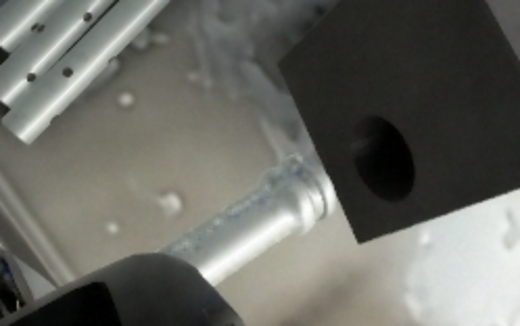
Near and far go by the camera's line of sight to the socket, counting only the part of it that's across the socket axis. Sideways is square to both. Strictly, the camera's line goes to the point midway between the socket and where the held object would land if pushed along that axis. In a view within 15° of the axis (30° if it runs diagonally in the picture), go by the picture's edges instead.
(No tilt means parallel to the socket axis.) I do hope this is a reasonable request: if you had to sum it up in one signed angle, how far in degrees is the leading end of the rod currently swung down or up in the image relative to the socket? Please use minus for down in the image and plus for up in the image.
+11°
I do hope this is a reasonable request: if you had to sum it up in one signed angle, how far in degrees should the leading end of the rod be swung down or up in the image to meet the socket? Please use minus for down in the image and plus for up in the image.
-11°
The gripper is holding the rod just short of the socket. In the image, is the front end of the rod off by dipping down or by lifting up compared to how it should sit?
up
